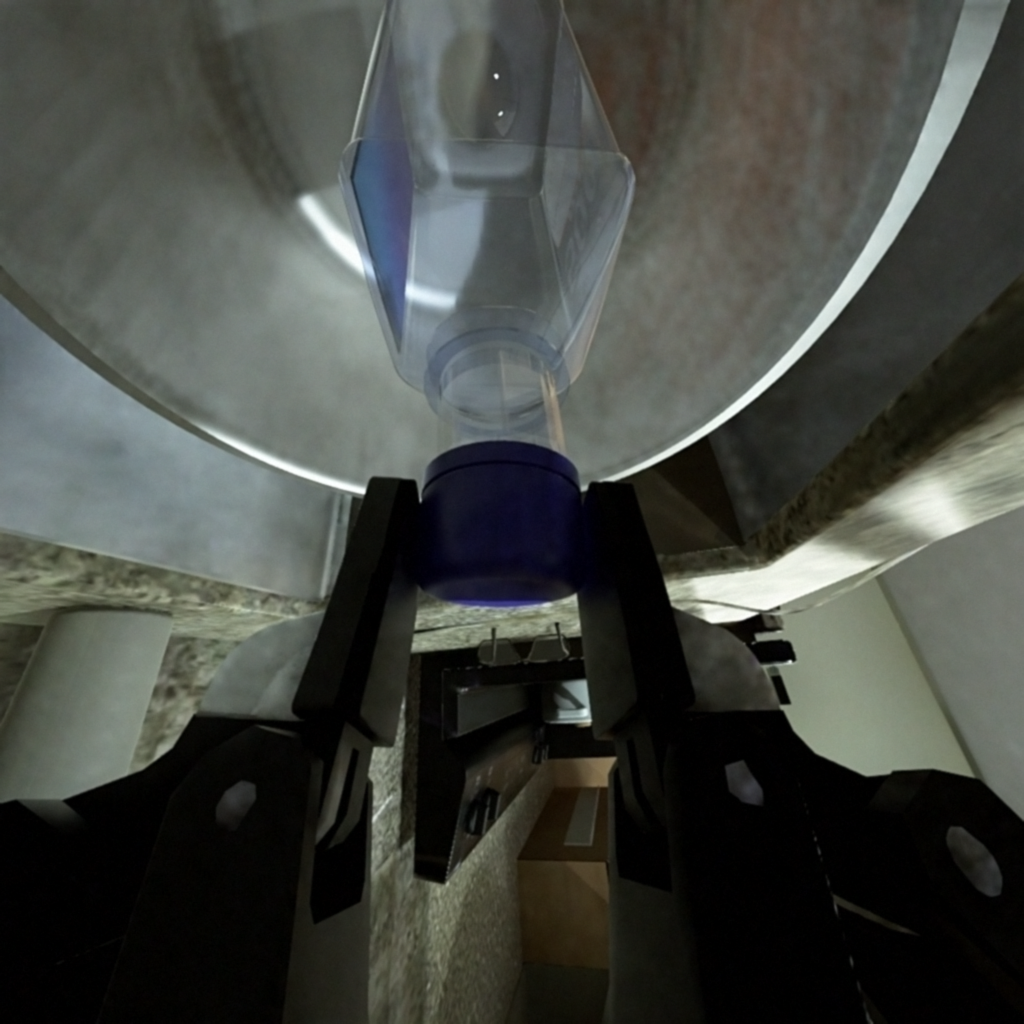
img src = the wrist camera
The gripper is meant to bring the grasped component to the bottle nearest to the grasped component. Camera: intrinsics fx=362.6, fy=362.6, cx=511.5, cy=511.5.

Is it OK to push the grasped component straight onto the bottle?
No. Tilt the grasped component's rear end 3 degrees to the right, pivoting on its leading end. Move the grasped component 3.0 mm nearer to the camera. Then guide it straight on.
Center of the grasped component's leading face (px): (501, 487)
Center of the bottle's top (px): (503, 470)
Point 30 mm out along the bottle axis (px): (514, 625)
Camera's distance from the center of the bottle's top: 7.3 cm
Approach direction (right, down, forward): [-0.07, -0.91, 0.42]
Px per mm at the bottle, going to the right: 5.0
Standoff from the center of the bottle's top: 2.2 mm
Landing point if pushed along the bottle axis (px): (501, 477)
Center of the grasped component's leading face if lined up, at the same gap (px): (504, 479)
